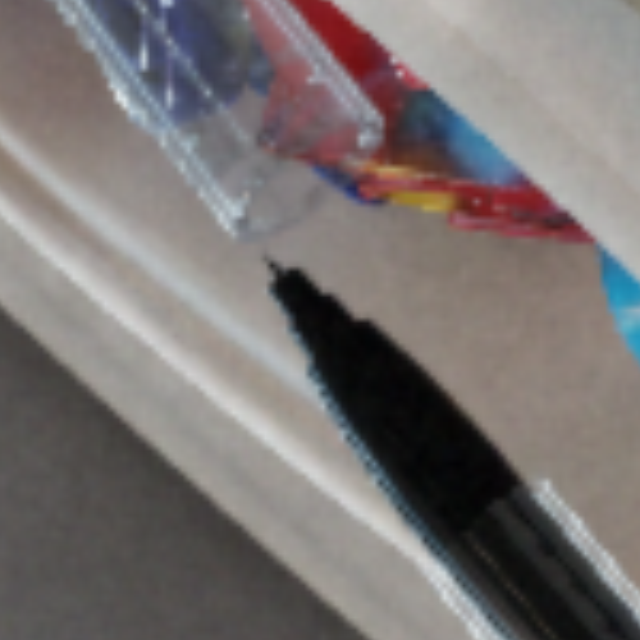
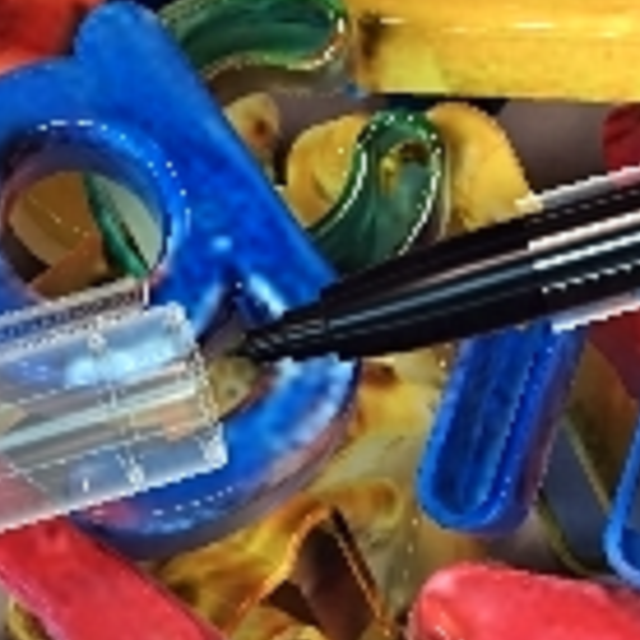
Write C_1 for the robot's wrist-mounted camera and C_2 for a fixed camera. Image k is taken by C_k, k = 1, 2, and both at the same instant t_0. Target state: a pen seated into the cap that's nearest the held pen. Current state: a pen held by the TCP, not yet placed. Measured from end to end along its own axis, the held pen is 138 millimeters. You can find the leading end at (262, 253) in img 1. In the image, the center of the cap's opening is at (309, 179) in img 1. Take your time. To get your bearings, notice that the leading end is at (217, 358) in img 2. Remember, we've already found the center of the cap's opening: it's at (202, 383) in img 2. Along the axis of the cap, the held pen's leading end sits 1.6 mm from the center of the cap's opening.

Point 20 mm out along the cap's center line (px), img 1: (531, 455)
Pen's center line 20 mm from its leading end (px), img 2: (539, 265)
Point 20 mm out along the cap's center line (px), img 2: (519, 288)
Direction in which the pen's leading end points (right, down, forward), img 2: [-0.96, 0.28, -0.03]
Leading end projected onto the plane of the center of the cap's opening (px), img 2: (191, 365)
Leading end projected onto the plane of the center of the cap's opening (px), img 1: (246, 231)

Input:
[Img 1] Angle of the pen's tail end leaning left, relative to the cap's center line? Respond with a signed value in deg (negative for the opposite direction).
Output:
-1

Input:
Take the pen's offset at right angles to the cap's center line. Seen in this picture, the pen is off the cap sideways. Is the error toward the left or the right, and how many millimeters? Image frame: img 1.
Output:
Toward the left, 4 mm

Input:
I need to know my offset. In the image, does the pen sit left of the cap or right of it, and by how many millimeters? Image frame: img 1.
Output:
Left of it, 4 mm

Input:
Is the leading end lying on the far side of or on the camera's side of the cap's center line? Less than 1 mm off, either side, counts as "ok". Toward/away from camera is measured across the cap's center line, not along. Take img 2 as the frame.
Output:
Camera's side

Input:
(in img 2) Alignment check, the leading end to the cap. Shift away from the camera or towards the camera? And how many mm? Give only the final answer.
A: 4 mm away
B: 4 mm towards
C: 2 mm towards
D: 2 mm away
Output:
A
